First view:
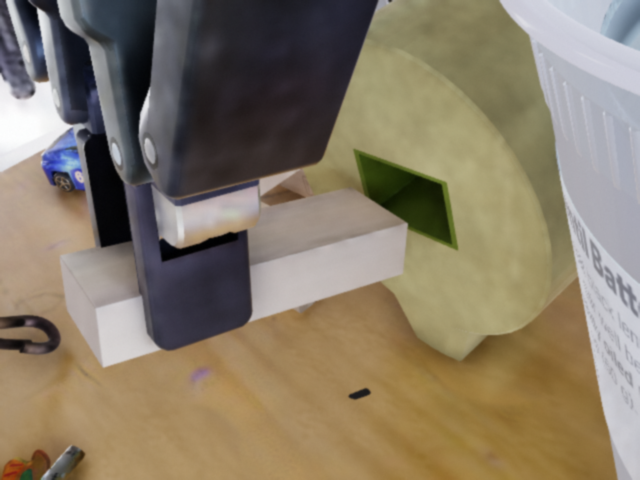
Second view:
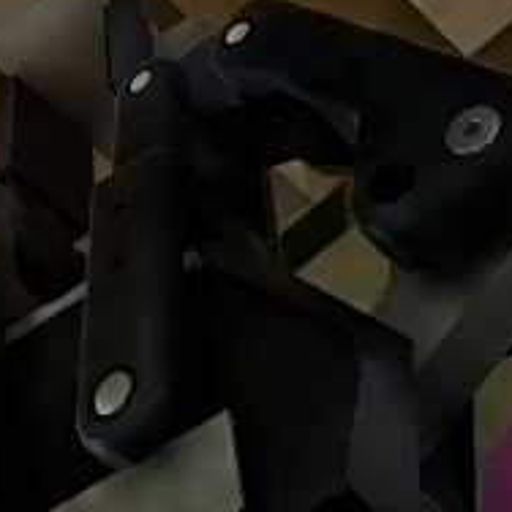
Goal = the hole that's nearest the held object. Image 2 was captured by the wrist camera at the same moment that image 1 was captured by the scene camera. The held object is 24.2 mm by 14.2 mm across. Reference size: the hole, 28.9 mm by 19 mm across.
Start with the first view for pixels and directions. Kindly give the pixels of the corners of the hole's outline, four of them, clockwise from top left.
(358, 153), (441, 184), (452, 245), (372, 210)
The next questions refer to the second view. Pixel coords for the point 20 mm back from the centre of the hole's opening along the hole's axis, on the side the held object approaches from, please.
(231, 186)
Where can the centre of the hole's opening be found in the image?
(296, 245)
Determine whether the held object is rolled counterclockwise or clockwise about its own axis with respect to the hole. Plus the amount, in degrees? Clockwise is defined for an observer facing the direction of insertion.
2° clockwise
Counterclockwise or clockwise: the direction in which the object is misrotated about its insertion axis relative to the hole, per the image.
clockwise
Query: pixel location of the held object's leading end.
(261, 207)
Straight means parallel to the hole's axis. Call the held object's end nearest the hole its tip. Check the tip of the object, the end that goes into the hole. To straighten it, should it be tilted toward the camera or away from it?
Toward the camera
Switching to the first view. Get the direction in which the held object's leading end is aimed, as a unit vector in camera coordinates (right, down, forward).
[0.84, -0.23, 0.49]
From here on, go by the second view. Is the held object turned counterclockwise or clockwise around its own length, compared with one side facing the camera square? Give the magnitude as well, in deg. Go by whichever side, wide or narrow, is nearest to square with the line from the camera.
24° clockwise
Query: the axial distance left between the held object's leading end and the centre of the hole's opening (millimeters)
11.0
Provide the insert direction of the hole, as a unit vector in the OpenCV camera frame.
[0.72, 0.67, 0.17]
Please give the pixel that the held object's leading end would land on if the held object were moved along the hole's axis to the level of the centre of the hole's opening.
(297, 238)
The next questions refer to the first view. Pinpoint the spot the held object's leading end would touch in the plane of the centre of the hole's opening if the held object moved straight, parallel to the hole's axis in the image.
(405, 206)
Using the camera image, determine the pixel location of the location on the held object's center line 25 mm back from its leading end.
(292, 252)
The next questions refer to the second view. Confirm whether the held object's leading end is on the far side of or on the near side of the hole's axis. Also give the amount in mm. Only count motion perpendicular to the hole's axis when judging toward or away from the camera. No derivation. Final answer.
2.3 mm to the far side
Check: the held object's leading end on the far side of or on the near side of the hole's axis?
far side
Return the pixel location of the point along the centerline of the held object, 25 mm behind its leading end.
(192, 143)
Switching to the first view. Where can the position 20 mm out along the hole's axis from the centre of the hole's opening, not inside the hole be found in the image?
(350, 241)
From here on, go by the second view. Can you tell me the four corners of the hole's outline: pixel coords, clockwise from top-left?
(251, 260), (343, 183), (347, 228), (248, 309)
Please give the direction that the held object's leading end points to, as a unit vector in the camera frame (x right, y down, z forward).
[0.61, 0.62, 0.50]
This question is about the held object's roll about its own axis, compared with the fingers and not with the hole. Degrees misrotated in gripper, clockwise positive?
+2°
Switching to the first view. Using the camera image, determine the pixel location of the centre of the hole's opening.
(404, 198)
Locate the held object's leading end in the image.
(376, 229)
